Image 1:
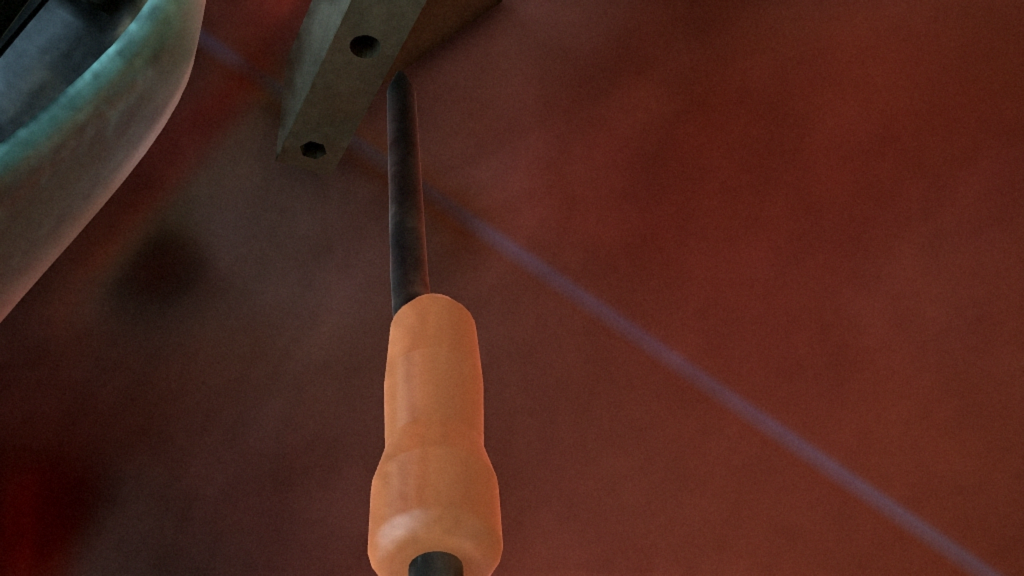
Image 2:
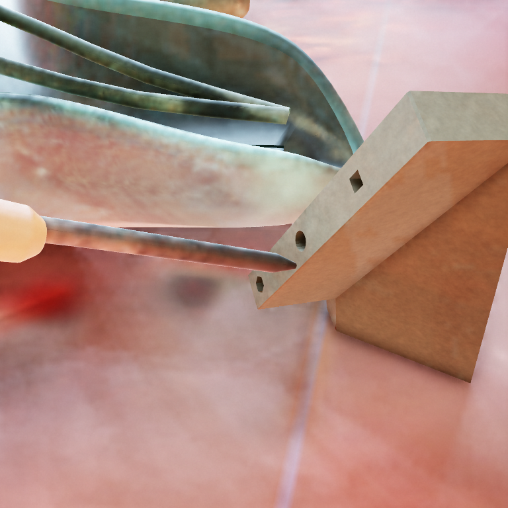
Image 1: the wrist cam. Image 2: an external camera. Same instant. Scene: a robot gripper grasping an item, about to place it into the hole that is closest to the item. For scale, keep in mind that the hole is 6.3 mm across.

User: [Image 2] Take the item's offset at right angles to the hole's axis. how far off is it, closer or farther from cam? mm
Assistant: closer, 2.8 mm

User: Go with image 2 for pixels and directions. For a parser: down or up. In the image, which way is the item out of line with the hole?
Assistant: down

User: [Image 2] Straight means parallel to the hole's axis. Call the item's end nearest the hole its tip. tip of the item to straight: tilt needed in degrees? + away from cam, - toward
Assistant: -14°

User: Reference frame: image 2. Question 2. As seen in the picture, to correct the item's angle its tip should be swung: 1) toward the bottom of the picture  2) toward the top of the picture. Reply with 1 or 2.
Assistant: 2

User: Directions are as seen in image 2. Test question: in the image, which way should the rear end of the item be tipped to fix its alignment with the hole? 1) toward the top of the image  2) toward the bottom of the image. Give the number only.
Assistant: 2

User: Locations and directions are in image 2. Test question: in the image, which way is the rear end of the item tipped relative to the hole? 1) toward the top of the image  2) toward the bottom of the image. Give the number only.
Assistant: 1
